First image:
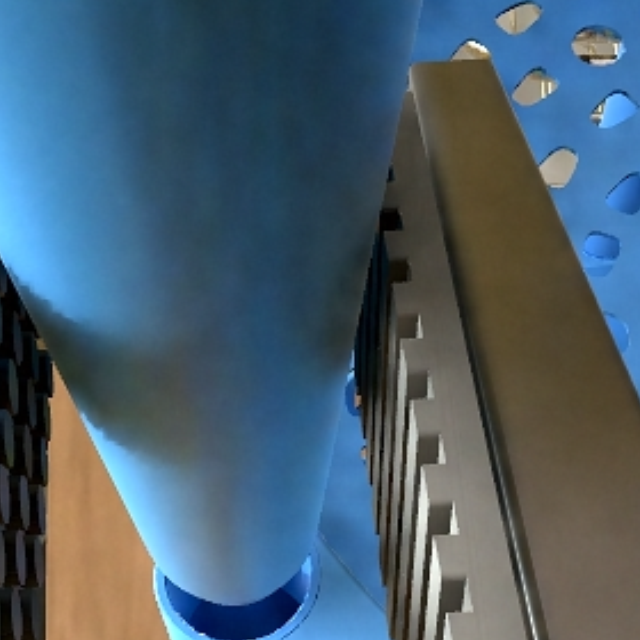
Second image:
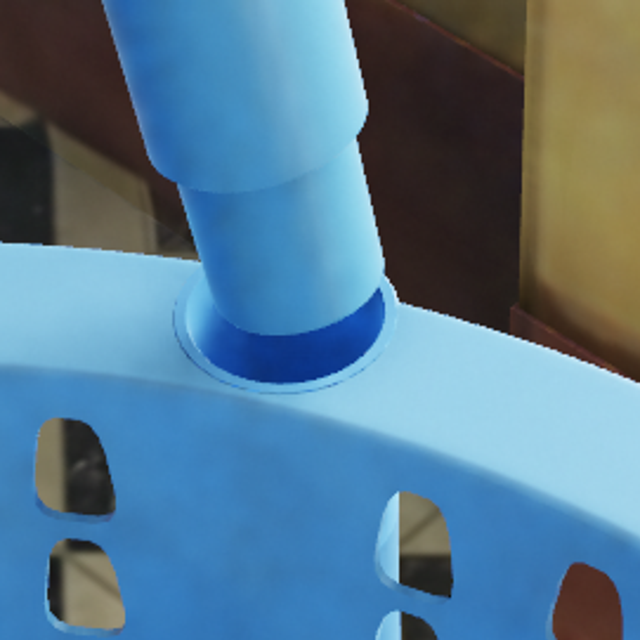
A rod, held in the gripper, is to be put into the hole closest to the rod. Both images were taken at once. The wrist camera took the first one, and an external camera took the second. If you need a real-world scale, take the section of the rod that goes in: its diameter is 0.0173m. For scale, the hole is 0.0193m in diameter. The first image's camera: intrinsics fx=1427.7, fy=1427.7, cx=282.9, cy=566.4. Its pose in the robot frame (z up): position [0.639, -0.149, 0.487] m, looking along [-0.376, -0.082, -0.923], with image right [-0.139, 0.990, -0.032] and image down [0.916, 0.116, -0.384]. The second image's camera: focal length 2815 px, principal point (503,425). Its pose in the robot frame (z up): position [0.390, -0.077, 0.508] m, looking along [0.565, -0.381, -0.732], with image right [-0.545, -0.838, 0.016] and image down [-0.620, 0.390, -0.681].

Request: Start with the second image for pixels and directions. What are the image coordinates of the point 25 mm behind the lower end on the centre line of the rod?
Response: (242,68)
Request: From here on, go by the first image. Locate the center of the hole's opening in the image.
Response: (237,573)
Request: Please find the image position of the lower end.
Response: (233,541)
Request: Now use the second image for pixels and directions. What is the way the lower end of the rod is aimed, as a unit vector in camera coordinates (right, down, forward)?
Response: [0.17, 0.77, 0.61]
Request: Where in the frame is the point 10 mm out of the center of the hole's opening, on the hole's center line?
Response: (281,239)
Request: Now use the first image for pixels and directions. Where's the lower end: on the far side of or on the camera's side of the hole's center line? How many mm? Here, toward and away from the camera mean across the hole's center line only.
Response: far side, 2.3 mm
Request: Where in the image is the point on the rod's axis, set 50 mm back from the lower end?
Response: (221,452)
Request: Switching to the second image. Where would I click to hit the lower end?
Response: (299,284)
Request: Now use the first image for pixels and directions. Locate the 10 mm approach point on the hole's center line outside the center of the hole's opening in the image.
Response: (233,543)
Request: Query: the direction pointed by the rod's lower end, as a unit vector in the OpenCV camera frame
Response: [-0.01, 0.16, 0.99]
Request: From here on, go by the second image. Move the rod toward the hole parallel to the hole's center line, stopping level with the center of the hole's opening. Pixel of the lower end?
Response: (301,323)
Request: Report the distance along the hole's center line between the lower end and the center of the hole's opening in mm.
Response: 5.4 mm
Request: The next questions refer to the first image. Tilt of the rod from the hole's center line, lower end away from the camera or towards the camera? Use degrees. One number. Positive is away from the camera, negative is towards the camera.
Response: 14
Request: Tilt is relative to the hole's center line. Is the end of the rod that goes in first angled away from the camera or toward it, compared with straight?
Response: away
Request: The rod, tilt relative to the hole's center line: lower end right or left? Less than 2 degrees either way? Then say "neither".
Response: neither
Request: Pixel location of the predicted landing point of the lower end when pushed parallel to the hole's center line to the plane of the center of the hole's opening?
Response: (236,557)
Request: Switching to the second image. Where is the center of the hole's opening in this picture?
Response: (285,312)
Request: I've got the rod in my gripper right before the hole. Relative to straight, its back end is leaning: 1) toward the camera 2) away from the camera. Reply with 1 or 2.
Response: 2
